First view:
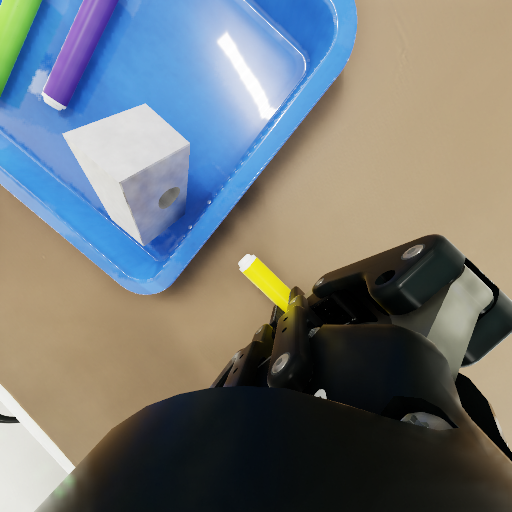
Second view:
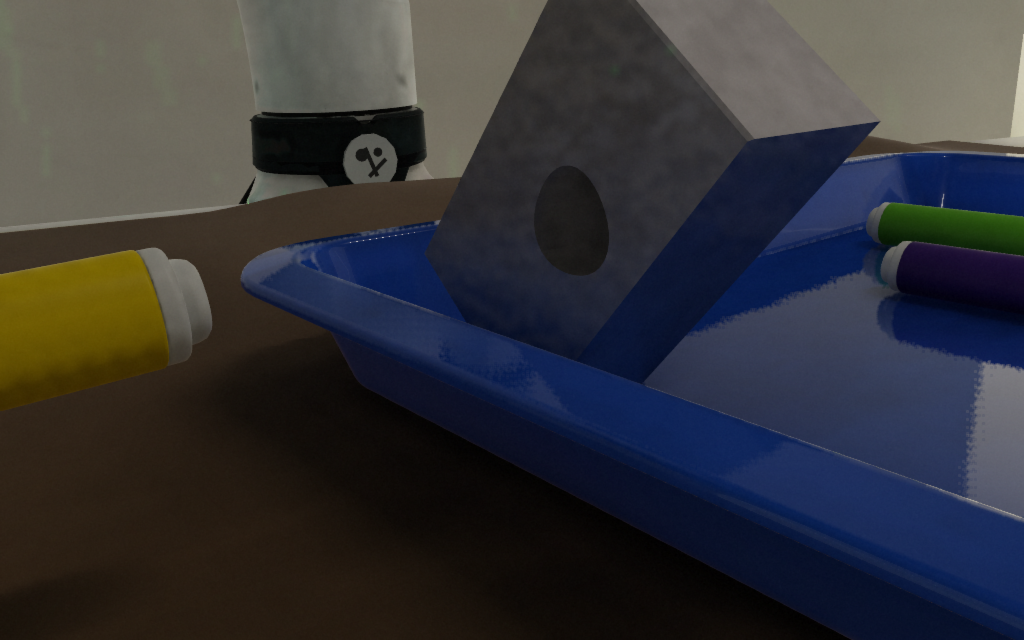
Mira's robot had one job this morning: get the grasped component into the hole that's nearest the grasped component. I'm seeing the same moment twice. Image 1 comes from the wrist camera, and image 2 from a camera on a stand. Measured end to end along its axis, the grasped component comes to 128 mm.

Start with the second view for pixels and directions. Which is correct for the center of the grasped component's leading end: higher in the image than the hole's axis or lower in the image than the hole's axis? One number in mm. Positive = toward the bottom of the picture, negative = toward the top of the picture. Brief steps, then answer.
Leading end at (200, 299), hole at (569, 223)
Gap along the axis ≈ 67.2 mm
Pushed straight in, it lands at (576, 225)
Its miss has a component of 3.2 px toward the bottom of the picture
Scale that way ≈ 5.66 px/mm
Offset = 3.2 / 5.66 = 0.6 mm
=> 0.6

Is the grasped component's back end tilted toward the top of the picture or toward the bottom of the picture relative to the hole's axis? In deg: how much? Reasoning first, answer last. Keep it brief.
Leading end at (200, 299)
20 mm back along its center line: (33, 337)
If it were straight, that would be at (33, 332)
The difference has a component of 4.9 px toward the bottom of the picture
At about 8.46 px/mm, that's 4.9 / 8.46 = 0.6 mm
Its back end leans asin(0.6 / 20) = 2° that way, so its leading end points toward the top of the picture
=> 2° down

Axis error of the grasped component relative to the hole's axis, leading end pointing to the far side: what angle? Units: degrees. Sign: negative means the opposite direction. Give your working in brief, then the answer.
Leading end at (200, 299)
20 mm back along its center line: (33, 337)
If it were straight, that would be at (33, 332)
The difference has a component of 2.0 px to the far side
At about 1.41 px/mm, that's 2.0 / 1.41 = 1.4 mm
Its back end leans asin(1.4 / 20) = 4° that way, so its leading end points to the near side
=> -4

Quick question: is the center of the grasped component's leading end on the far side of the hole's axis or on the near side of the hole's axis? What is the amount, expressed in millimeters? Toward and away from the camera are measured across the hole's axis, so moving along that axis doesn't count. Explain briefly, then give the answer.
The second view: leading end at (200, 299), hole at (569, 223)
The first view: leading end at (242, 258), hole at (169, 198)
Let g be the gap along the axis, d the offset away from the second view's camera, and s the offset downward in the second view
s ≈ 0.6 mm
In the second view it looks 49.4 mm out along the axis: 0.75 g + 0.66 d = 49.4
In the first view it looks -1.6 mm across the axis (down is positive): 0.86 d - 0.5 s = -1.6
Solving: g = 67.2 mm, d = -1.5 mm
=> 1.5 mm to the near side

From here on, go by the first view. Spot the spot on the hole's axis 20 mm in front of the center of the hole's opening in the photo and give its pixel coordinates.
(190, 216)

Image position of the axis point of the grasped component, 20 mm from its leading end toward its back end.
(262, 277)

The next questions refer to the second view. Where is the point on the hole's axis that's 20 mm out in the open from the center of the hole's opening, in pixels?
(480, 240)

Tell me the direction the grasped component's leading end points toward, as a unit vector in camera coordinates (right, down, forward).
[0.81, -0.24, 0.53]

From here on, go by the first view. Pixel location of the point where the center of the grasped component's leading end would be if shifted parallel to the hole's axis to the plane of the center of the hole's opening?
(170, 196)

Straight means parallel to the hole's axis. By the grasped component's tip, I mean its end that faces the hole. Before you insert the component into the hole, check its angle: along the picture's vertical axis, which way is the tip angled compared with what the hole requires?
Up
